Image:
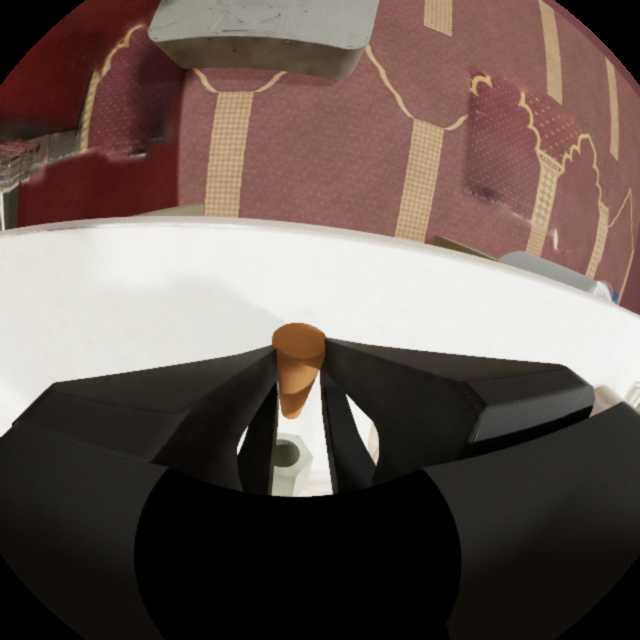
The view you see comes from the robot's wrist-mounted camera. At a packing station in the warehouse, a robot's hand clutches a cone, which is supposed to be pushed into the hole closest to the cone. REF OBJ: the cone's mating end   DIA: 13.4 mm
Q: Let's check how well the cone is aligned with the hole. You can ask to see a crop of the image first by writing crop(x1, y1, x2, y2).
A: crop(170, 290, 380, 500)
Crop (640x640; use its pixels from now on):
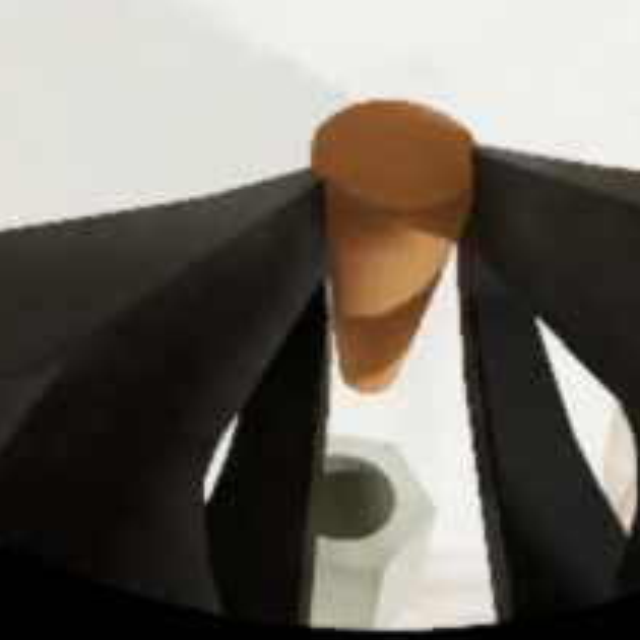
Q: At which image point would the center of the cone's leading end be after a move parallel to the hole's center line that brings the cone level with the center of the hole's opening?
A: (357, 458)
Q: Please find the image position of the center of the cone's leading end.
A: (367, 374)
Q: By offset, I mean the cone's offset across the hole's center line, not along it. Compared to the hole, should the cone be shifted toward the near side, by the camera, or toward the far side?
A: Toward the near side, 7 mm.
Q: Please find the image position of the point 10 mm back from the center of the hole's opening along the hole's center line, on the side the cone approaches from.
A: (346, 453)
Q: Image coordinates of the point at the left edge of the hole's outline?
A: (287, 488)
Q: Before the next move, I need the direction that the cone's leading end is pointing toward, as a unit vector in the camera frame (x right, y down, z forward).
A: [-0.15, 0.79, 0.60]
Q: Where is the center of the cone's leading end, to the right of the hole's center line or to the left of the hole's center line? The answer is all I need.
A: right
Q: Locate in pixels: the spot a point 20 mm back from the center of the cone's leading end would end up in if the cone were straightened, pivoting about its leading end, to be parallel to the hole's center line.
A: (382, 256)
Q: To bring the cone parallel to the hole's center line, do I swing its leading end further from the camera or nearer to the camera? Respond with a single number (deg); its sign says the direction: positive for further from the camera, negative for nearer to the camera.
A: -11
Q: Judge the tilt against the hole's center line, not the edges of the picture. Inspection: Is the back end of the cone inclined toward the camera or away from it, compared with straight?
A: The back end is inclined 11° toward the camera.
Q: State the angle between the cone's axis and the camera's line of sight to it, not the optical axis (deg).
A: 33°
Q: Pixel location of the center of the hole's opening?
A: (342, 496)
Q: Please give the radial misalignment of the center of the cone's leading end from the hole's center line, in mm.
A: 8 mm
